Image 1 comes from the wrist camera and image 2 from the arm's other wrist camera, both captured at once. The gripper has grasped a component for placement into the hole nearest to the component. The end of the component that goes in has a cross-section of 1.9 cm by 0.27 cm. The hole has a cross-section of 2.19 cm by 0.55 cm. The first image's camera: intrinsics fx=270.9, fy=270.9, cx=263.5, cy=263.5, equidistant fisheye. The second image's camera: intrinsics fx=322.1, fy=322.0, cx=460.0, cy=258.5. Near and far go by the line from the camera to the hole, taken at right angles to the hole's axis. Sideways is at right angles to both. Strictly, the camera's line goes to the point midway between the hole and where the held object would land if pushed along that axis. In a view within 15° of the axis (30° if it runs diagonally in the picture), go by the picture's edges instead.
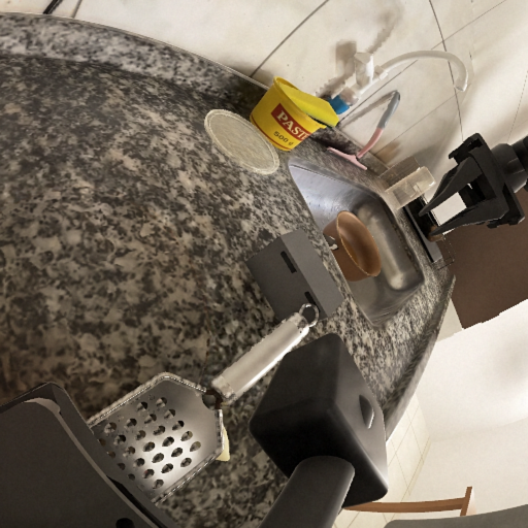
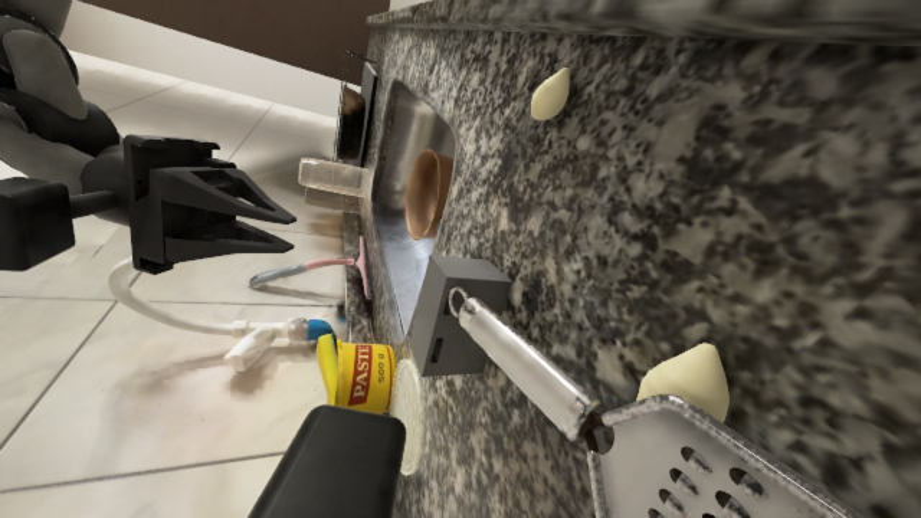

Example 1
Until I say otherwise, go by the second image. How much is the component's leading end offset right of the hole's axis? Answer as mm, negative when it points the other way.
3
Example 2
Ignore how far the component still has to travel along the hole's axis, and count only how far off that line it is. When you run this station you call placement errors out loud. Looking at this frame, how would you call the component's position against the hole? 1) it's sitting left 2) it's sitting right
2
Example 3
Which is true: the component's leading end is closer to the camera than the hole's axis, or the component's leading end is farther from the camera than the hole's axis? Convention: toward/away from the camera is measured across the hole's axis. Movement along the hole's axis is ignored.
closer
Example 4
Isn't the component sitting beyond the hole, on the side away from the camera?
No
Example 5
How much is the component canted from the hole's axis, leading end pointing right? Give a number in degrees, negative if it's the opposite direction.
-8
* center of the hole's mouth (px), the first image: (312, 302)
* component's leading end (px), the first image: (316, 307)
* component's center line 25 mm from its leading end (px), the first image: (300, 322)
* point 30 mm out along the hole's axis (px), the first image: (294, 317)
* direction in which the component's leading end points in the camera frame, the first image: [0.64, -0.37, 0.67]
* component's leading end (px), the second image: (449, 293)
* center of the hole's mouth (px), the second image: (449, 301)
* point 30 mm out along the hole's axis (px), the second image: (466, 326)
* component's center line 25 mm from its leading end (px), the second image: (469, 312)
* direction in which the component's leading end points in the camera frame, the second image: [-0.49, -0.35, 0.80]
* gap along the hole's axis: 0 mm
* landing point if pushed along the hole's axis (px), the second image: (449, 293)
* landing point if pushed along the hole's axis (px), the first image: (316, 307)
